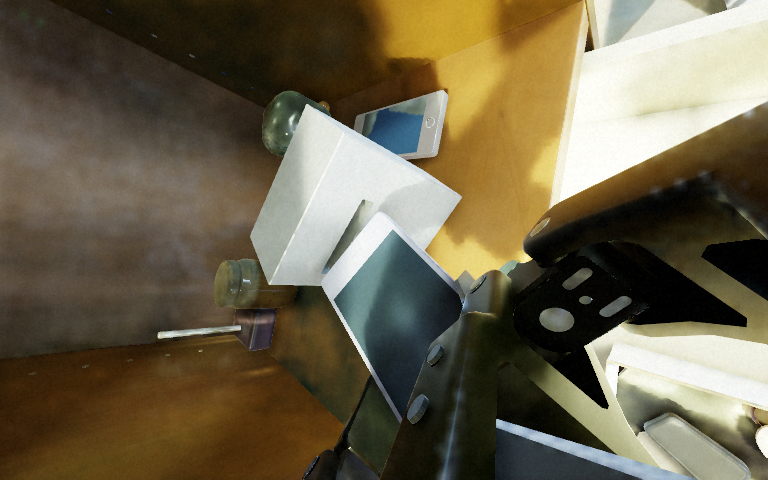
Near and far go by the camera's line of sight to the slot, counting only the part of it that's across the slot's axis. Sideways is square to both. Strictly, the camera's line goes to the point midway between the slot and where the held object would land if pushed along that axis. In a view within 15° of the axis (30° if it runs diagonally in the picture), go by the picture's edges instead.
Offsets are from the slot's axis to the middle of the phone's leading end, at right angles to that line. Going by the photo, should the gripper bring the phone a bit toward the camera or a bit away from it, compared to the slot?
A bit away from the camera, 4 mm.
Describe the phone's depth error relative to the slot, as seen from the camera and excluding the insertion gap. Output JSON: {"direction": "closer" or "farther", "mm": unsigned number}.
{"direction": "closer", "mm": 4}
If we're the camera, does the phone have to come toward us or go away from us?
away from us
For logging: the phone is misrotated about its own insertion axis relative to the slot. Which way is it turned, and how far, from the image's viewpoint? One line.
clockwise 13 degrees
